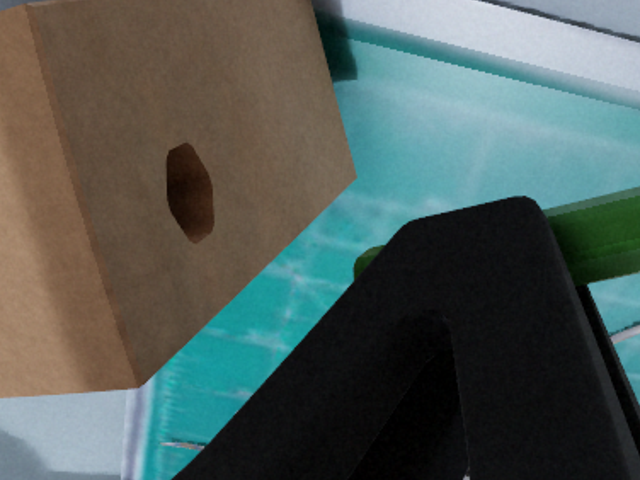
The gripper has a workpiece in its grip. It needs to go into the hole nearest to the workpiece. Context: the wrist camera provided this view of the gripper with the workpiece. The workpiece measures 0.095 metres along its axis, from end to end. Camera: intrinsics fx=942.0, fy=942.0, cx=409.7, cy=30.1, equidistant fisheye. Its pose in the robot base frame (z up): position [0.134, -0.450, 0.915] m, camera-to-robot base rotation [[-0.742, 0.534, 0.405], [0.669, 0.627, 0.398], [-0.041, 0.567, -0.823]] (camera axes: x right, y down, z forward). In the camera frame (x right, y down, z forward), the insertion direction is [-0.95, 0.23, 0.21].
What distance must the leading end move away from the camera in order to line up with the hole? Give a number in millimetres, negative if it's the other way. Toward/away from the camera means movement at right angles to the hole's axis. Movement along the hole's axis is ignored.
-7.0
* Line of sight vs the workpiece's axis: 58°
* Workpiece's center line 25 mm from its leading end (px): [594, 240]
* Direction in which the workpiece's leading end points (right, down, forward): [-0.85, 0.28, 0.44]
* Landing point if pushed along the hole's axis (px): [241, 305]
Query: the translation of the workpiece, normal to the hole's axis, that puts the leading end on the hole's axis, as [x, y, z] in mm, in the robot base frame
[-5.7, -12.9, -3.9]
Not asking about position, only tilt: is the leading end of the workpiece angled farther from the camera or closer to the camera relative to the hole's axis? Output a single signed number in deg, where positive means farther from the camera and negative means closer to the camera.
+14
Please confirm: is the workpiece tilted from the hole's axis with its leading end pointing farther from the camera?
Yes
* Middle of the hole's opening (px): [190, 192]
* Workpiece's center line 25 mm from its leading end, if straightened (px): [606, 239]
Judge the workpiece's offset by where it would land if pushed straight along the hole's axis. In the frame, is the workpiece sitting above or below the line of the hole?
Below
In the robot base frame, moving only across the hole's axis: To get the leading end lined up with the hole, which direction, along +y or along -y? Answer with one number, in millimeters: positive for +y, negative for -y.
-12.9
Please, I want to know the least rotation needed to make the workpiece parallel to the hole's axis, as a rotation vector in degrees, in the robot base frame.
[-4, -9, -11]
